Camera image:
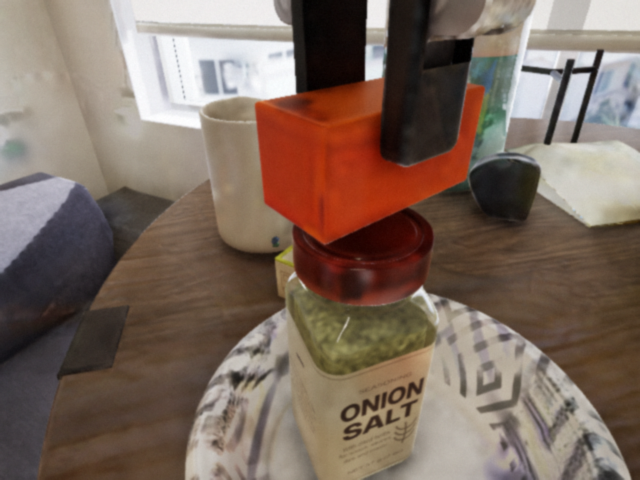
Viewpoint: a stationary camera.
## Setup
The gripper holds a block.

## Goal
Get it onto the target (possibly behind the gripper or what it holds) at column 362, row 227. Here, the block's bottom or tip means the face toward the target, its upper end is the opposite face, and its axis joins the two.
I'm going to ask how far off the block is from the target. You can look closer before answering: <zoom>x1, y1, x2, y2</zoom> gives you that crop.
<zoom>230, 60, 490, 320</zoom>
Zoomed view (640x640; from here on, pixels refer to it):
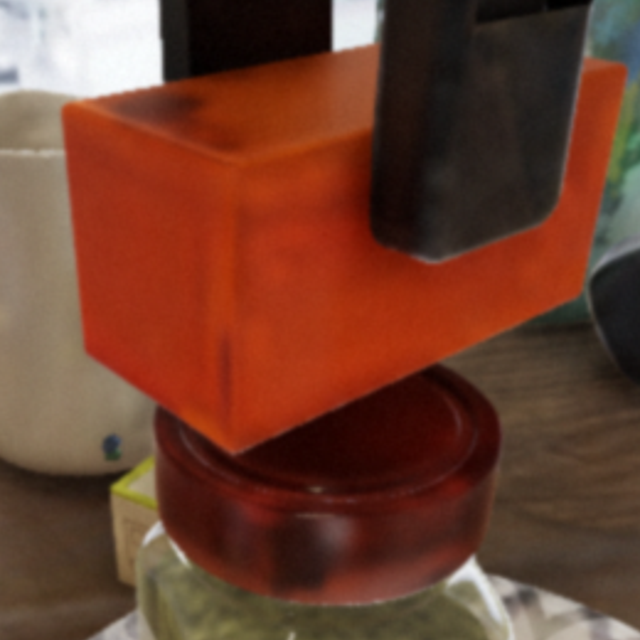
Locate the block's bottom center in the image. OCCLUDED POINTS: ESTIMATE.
(345, 325)
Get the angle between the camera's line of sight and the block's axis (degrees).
64°
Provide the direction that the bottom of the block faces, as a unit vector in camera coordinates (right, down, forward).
[0.01, 0.84, 0.55]
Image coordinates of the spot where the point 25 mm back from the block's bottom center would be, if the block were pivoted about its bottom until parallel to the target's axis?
(358, 120)
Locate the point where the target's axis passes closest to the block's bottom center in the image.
(329, 345)
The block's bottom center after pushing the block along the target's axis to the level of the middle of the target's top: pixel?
(340, 391)
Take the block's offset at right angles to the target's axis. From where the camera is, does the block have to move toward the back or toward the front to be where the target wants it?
front
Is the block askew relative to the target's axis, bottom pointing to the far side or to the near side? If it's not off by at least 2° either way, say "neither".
neither
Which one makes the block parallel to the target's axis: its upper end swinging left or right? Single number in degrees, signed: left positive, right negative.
0
